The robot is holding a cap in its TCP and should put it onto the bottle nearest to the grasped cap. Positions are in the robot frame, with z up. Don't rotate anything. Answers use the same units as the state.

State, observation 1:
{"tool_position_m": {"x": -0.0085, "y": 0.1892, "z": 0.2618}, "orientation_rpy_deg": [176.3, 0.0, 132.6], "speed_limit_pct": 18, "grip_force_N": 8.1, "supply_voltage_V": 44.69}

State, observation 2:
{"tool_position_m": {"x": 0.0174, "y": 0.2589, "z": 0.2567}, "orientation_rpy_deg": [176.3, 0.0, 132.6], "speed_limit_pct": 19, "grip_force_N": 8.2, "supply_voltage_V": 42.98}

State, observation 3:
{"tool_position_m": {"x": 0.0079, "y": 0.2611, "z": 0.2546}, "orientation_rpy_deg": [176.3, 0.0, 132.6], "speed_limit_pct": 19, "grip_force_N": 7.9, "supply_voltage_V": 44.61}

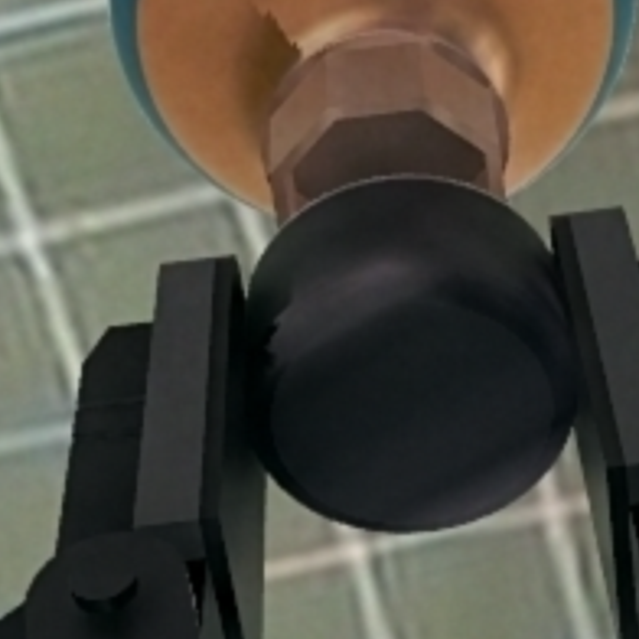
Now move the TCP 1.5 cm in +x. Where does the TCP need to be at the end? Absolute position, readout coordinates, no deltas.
{"x": 0.0229, "y": 0.2611, "z": 0.2546}
